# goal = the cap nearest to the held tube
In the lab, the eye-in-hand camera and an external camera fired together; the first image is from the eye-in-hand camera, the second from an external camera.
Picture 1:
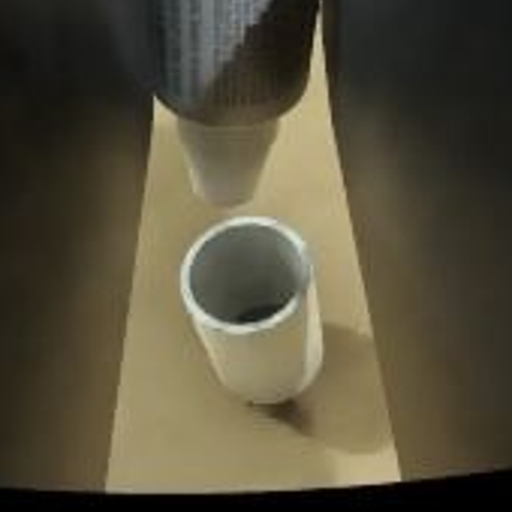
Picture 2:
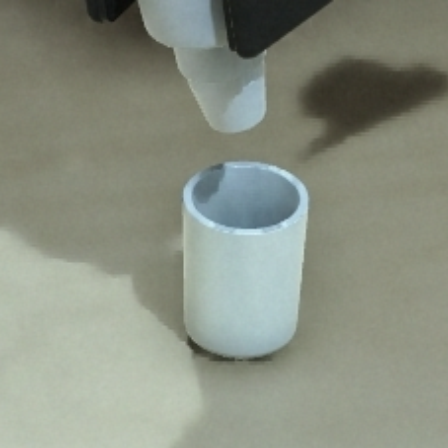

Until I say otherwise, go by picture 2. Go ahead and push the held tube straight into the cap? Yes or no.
No. Tilt the held tube's top 13° right, pivoting on its lower end. Move the held tube 2.3 mm to the far side. Then slide it straight in.

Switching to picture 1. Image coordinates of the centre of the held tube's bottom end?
[225, 188]

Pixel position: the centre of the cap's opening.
[245, 272]

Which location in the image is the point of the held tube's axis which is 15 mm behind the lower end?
[229, 80]

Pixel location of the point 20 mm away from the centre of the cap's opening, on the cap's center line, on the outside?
[216, 166]

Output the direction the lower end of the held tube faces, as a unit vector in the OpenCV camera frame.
[-0.04, 0.79, 0.61]

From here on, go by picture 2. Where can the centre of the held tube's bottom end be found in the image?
[238, 119]

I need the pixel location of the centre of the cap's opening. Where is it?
[245, 197]

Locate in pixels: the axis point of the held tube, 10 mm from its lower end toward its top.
[220, 50]

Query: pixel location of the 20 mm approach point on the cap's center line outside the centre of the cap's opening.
[250, 56]

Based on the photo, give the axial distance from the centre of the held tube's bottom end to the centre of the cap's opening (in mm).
12.7 mm

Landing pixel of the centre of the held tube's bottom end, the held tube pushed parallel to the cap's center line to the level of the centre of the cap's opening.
[235, 208]

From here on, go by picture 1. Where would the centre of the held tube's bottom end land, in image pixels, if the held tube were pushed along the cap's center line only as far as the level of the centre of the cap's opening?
[243, 253]

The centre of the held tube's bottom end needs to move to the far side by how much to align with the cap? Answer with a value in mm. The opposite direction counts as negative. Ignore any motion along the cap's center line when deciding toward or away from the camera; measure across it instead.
-2.5

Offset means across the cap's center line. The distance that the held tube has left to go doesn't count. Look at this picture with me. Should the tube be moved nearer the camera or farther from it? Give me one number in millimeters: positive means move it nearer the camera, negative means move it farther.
+2.5 mm
